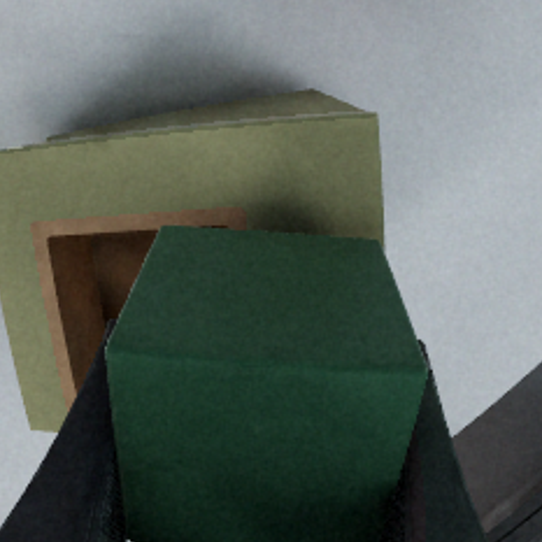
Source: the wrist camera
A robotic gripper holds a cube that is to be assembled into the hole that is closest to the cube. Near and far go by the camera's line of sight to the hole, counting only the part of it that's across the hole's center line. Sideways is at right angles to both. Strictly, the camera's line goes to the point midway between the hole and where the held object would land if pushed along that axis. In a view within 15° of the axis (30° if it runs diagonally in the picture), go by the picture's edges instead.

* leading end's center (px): (264, 325)
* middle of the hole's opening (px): (145, 322)
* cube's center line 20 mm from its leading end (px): (260, 374)
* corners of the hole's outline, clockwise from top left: (46, 236), (230, 224), (247, 404), (77, 401)
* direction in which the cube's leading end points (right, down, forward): [0.09, -0.39, 0.91]
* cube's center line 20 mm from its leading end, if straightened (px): (254, 360)
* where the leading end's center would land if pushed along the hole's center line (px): (268, 309)

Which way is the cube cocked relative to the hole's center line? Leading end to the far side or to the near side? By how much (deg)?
7° to the near side

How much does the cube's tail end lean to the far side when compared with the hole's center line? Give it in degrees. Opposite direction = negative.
7

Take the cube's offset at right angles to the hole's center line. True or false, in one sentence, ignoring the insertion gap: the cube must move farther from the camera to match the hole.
True, it must move farther from the camera.

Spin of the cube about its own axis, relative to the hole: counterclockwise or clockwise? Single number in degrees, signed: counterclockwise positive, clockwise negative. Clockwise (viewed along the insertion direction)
-9

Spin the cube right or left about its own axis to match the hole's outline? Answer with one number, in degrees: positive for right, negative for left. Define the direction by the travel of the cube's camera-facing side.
-9

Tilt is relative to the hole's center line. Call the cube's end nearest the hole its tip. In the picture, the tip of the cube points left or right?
left

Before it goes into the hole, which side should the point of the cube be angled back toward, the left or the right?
It should be angled back toward the right.
